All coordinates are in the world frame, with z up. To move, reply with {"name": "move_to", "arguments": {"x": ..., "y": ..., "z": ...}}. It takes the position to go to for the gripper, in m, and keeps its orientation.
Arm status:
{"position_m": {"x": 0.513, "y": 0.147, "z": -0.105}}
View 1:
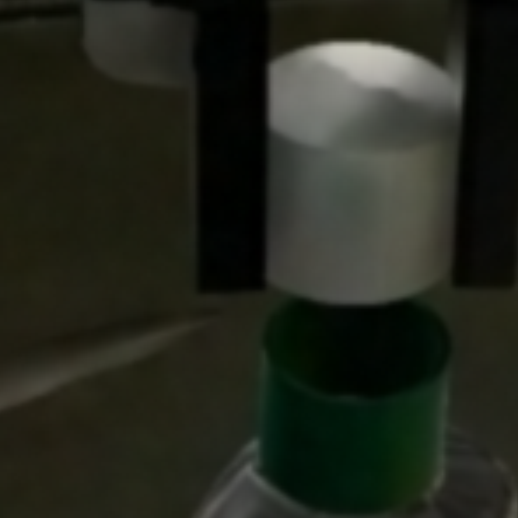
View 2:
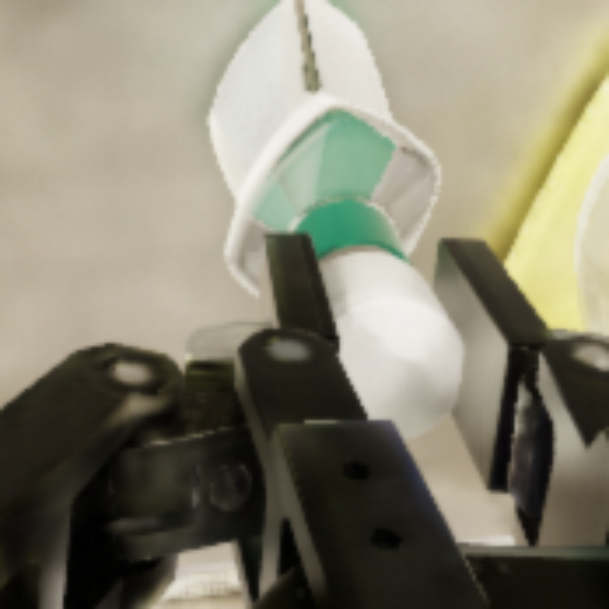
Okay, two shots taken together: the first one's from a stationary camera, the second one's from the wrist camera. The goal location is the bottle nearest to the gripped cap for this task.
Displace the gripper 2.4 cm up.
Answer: {"name": "move_to", "arguments": {"x": 0.513, "y": 0.147, "z": -0.081}}

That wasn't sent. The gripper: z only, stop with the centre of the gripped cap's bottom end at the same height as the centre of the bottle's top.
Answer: {"name": "move_to", "arguments": {"x": 0.513, "y": 0.147, "z": -0.117}}
